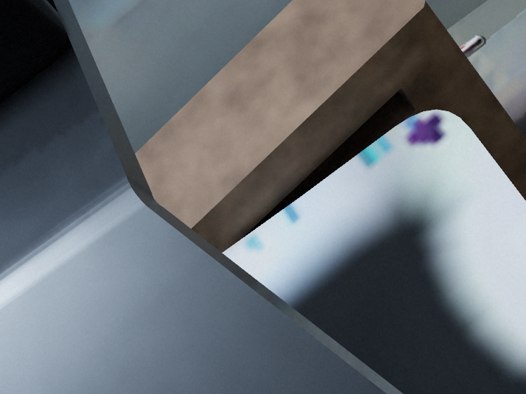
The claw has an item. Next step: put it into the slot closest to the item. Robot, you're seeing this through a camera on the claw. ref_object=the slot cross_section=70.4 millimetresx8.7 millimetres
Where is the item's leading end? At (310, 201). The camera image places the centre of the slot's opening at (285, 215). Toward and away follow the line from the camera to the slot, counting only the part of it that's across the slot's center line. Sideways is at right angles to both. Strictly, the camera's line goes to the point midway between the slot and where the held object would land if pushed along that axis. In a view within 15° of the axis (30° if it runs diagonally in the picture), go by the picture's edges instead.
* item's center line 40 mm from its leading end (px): (393, 356)
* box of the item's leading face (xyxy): [187, 105, 436, 290]
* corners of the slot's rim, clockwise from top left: (154, 320), (400, 87), (418, 107), (177, 333)
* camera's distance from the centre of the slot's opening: 21.6 cm
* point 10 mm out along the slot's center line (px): (309, 246)
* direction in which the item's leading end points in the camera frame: [-0.31, -0.66, 0.68]
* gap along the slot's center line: 3.6 mm
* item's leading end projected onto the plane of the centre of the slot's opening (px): (301, 191)

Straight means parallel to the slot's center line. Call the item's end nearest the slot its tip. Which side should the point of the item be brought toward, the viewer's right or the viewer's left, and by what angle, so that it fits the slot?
The viewer's left, 9°

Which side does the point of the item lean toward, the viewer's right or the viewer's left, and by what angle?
The viewer's right, 9°

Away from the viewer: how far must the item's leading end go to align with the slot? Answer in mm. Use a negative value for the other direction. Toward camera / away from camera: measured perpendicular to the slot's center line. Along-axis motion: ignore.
3.0

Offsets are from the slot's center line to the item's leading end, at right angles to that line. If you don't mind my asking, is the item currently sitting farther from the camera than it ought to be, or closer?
closer

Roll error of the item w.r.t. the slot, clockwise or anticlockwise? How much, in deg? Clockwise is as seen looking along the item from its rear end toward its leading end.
clockwise, 1°

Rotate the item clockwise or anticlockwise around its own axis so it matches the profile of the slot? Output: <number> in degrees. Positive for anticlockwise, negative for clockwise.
1
